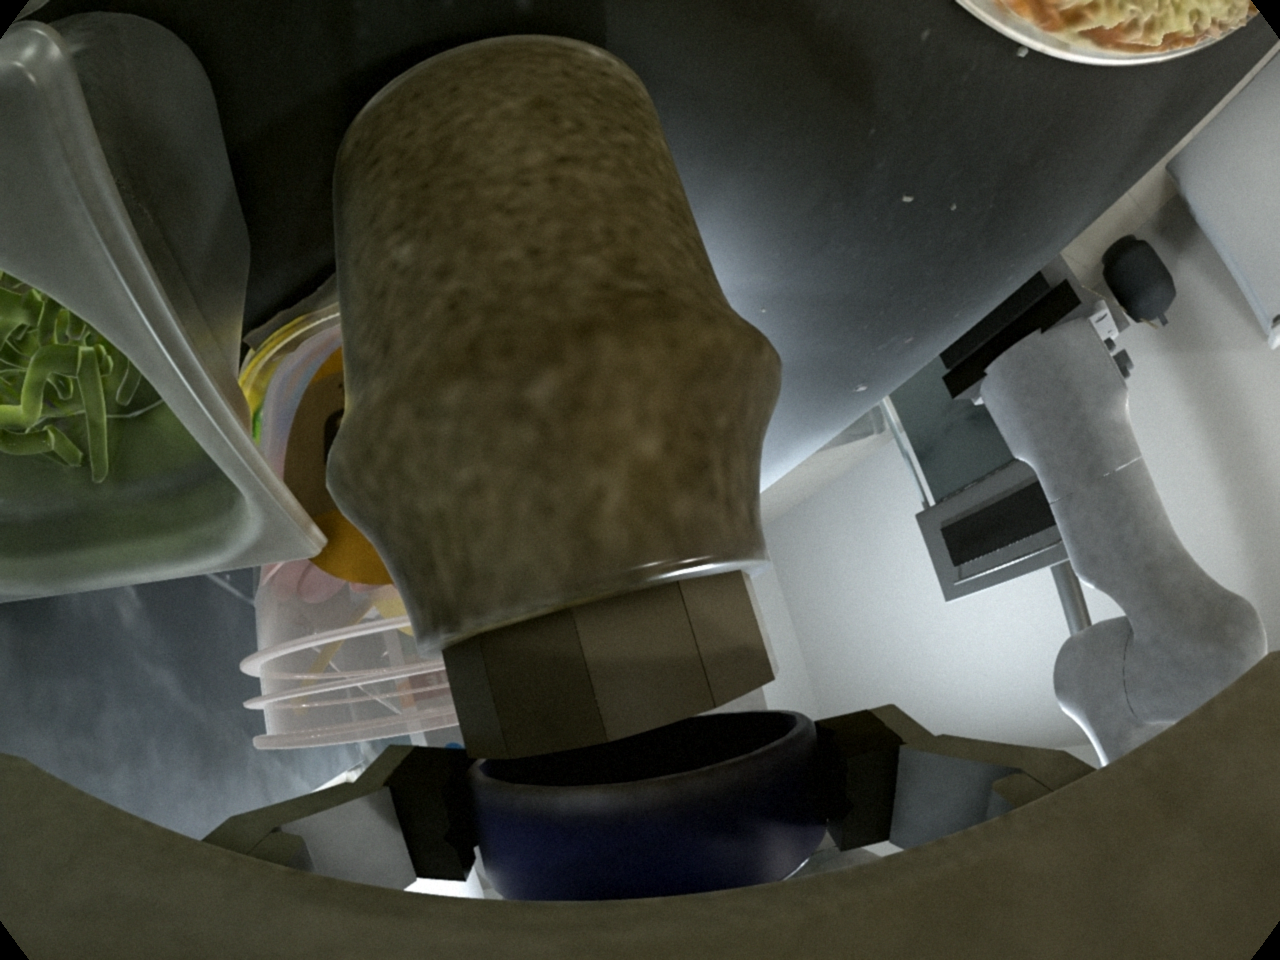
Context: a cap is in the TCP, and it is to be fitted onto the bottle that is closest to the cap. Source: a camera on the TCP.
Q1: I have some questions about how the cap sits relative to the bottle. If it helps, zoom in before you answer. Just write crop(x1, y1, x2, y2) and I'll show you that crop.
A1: crop(300, 310, 950, 960)
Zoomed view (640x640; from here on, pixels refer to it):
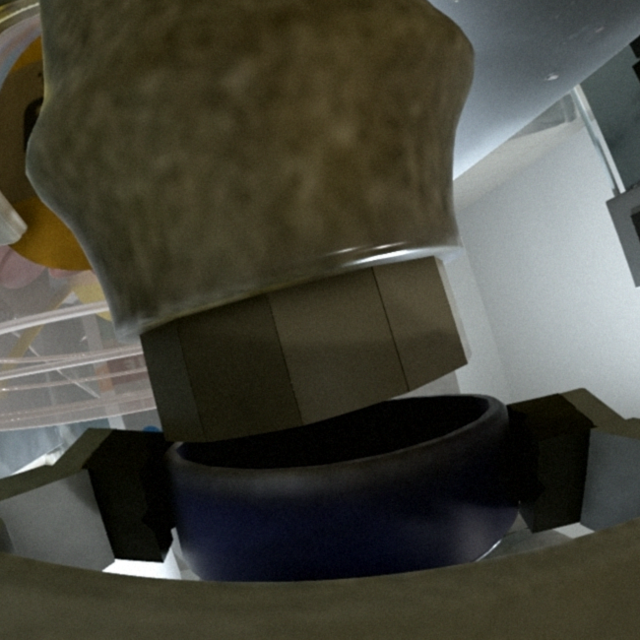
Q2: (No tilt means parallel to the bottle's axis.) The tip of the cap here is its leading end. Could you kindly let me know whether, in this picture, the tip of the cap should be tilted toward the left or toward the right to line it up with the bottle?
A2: The tip should be tilted toward the left.
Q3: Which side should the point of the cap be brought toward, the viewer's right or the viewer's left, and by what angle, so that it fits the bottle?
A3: The viewer's left, 7°
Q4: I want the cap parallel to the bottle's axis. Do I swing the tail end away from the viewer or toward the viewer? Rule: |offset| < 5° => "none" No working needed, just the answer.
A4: none
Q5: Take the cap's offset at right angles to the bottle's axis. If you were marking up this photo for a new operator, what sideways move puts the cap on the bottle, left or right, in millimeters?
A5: Left, 0.7 mm
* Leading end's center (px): (333, 427)
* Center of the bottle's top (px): (320, 399)
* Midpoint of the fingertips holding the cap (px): (339, 457)
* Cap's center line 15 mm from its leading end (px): (347, 508)
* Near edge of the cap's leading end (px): (345, 466)
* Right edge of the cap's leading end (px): (495, 394)
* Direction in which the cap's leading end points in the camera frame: [-0.15, -0.94, 0.31]
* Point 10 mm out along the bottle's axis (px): (337, 456)
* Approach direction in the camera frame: [-0.27, -0.91, 0.31]
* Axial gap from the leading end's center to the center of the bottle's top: 5.7 mm
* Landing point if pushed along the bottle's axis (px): (324, 396)
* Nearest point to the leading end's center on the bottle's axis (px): (330, 431)
